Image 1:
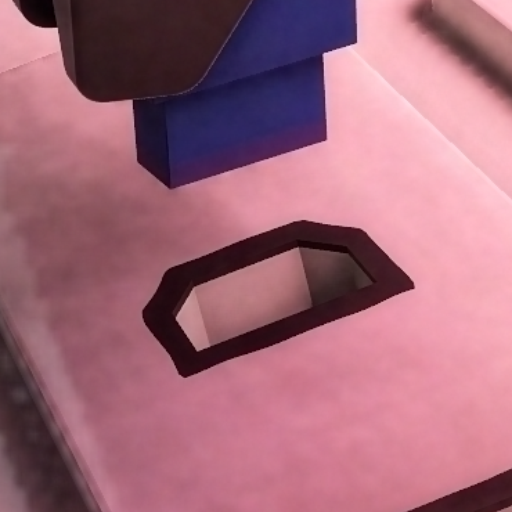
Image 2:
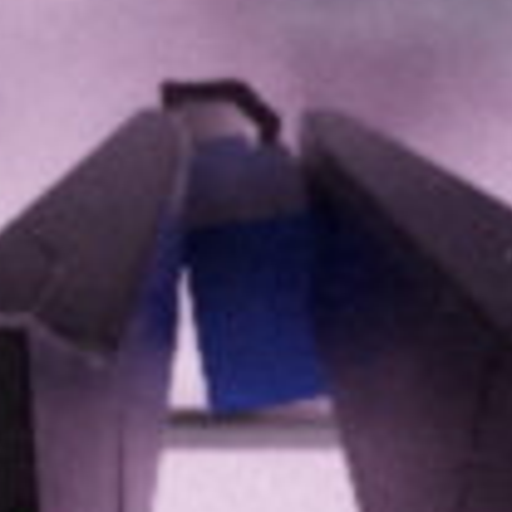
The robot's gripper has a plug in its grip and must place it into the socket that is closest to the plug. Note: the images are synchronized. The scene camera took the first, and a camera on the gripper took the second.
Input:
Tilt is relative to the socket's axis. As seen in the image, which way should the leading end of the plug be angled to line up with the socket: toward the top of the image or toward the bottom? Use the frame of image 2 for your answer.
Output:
bottom
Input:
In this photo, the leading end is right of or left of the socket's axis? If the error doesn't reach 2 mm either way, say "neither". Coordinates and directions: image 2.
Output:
neither
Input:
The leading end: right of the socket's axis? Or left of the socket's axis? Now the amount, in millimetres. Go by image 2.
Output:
right, 1.6 mm
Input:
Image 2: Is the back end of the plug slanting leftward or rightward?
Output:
It slants rightward.
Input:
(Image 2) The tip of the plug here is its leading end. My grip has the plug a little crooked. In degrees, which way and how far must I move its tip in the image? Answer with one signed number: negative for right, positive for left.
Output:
-2°
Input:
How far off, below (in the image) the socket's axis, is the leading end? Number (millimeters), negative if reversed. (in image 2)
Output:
+0.2
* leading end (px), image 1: (226, 146)
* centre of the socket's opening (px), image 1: (265, 287)
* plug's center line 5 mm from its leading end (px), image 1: (223, 99)
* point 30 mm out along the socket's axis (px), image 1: (199, 30)
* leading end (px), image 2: (236, 201)
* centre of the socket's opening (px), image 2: (218, 170)
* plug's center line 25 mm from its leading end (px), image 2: (256, 310)
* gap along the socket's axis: 16.0 mm
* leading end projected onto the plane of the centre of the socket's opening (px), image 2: (230, 171)
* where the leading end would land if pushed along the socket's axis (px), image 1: (259, 277)
